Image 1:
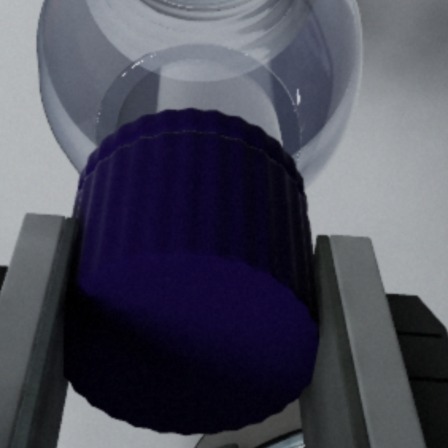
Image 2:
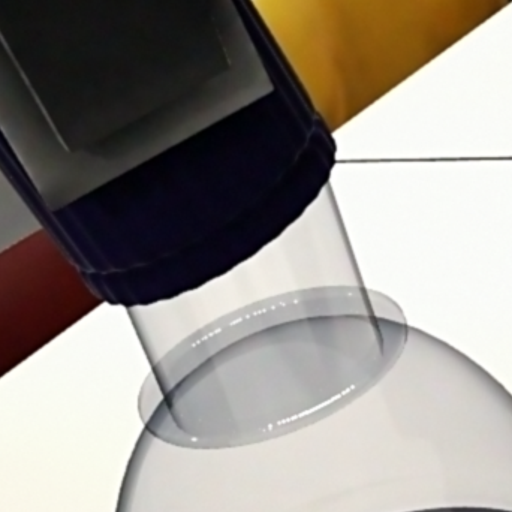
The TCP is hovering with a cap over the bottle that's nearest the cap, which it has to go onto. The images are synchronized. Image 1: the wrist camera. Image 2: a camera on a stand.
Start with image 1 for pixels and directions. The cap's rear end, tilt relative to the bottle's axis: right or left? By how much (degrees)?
0°
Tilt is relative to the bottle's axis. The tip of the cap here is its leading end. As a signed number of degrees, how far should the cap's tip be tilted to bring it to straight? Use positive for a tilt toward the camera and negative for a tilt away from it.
-13°
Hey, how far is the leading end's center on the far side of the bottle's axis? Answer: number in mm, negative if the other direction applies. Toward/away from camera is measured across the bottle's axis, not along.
-0.1
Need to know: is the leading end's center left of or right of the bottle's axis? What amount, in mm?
left, 0.7 mm
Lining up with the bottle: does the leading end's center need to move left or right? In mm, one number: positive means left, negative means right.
-0.7
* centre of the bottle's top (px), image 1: (197, 142)
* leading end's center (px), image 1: (191, 197)
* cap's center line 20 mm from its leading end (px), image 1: (187, 317)
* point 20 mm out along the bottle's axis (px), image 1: (196, 209)
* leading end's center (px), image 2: (216, 216)
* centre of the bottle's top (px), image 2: (269, 355)
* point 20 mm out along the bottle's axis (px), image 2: (207, 193)
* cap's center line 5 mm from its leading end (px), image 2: (190, 178)
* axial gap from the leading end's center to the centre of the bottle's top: 17.1 mm
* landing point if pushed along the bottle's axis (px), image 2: (268, 352)
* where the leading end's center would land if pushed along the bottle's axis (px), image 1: (192, 141)
